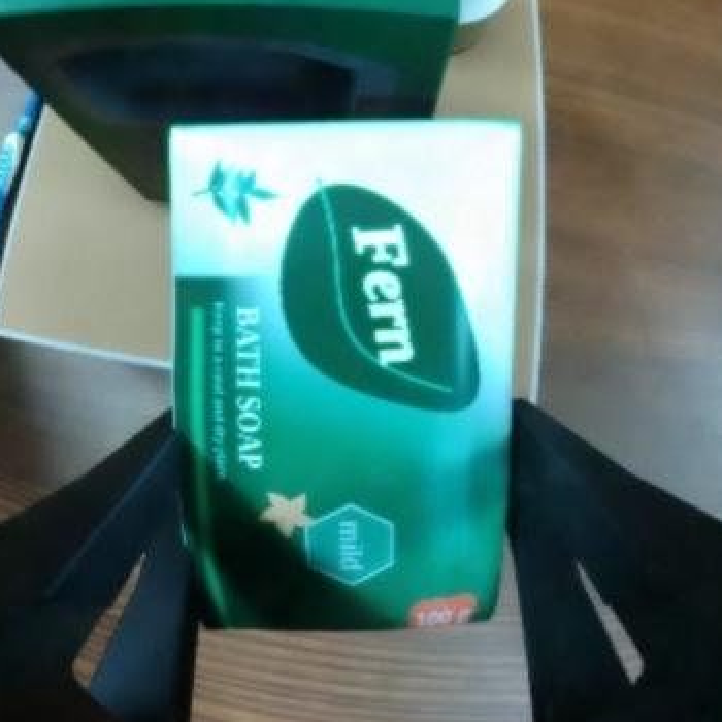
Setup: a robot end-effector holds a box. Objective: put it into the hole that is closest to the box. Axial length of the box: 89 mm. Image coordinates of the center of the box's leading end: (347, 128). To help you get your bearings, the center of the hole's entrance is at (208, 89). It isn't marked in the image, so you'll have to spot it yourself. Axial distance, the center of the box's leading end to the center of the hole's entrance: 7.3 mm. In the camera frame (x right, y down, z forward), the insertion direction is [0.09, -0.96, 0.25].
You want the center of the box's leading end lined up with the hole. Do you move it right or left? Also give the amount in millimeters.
25.6 mm left
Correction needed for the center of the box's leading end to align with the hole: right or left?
left
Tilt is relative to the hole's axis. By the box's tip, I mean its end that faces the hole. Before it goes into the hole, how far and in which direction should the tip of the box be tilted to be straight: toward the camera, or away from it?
11.2° away from the camera
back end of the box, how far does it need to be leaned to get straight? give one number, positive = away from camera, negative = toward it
-11.2°
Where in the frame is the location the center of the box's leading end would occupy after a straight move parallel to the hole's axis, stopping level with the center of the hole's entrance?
(351, 91)
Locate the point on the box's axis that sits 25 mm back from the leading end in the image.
(349, 275)
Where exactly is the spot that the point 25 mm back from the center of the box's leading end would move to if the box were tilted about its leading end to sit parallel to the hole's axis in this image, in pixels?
(332, 272)
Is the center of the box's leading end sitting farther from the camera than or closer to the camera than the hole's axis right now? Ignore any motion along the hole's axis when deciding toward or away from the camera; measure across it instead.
closer
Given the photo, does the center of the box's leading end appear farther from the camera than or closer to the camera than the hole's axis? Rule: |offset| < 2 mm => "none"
closer
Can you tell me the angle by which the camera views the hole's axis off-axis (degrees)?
62.2
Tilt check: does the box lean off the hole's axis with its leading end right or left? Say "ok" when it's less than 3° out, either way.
left
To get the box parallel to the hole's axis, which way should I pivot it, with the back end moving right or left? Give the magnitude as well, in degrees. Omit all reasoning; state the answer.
8.5° left
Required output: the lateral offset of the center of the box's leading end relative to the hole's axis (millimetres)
26.8
